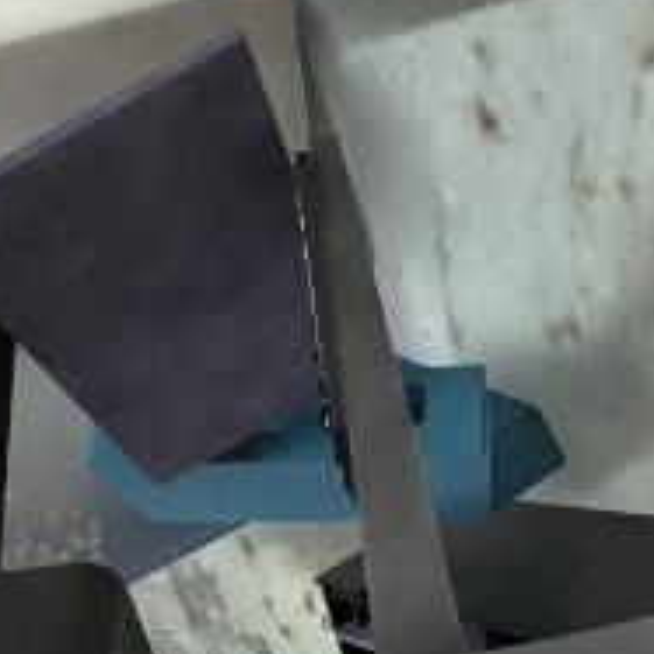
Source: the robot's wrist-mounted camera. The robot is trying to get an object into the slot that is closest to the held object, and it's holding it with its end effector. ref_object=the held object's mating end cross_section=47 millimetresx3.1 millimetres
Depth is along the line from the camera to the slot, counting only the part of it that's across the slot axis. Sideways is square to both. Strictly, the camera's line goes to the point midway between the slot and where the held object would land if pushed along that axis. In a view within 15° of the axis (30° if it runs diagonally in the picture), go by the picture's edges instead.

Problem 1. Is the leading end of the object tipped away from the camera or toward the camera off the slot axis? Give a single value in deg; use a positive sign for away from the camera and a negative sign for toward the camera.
-0.9
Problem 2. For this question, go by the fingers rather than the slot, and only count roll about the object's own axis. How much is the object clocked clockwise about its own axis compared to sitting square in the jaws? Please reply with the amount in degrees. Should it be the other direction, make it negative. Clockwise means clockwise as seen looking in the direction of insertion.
-20.7
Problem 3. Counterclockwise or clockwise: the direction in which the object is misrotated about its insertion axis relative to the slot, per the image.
counterclockwise
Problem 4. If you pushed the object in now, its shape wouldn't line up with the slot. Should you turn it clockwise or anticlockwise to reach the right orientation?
Turn it clockwise.
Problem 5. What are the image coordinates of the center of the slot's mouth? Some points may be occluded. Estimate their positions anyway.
(294, 409)
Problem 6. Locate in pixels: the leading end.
(257, 427)
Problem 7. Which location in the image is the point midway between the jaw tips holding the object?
(144, 243)
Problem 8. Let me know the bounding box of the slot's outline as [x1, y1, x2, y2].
[166, 384, 425, 431]
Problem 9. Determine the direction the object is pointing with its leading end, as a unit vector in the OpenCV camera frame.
[0.26, 0.52, 0.81]
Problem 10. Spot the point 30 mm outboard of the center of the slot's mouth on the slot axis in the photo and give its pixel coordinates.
(265, 352)
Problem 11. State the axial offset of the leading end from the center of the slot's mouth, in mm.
1.6 mm
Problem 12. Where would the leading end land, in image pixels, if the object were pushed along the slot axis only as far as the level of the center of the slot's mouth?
(259, 430)
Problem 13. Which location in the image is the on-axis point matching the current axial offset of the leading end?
(293, 406)
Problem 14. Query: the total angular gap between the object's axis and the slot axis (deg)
0.9°
